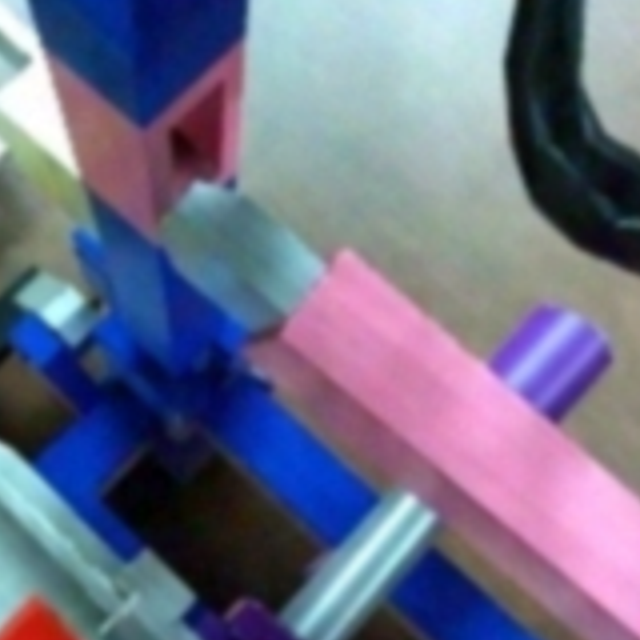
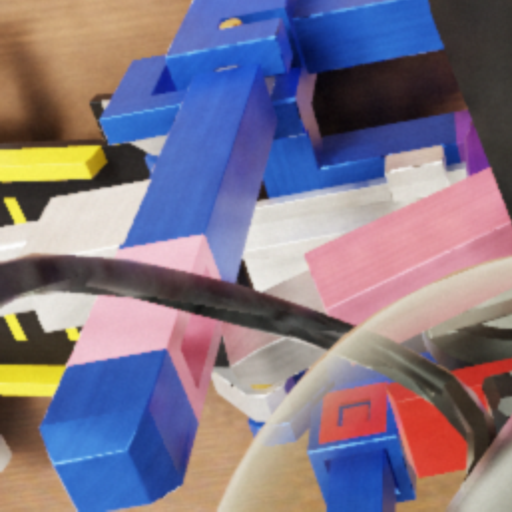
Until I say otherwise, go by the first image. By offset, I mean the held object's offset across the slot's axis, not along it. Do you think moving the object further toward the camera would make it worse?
Yes
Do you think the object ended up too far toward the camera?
Yes
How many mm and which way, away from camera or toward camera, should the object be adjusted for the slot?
2.0 mm away from the camera.
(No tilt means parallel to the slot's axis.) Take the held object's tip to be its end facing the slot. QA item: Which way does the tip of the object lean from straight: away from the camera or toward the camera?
The tip leans 18° toward the camera.
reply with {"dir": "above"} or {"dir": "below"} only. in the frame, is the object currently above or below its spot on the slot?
{"dir": "below"}
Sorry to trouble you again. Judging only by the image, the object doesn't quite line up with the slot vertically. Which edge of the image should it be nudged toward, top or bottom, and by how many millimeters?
Top, 4.9 mm
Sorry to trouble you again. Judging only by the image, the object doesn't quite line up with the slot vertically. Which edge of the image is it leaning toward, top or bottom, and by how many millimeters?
Bottom, 4.9 mm
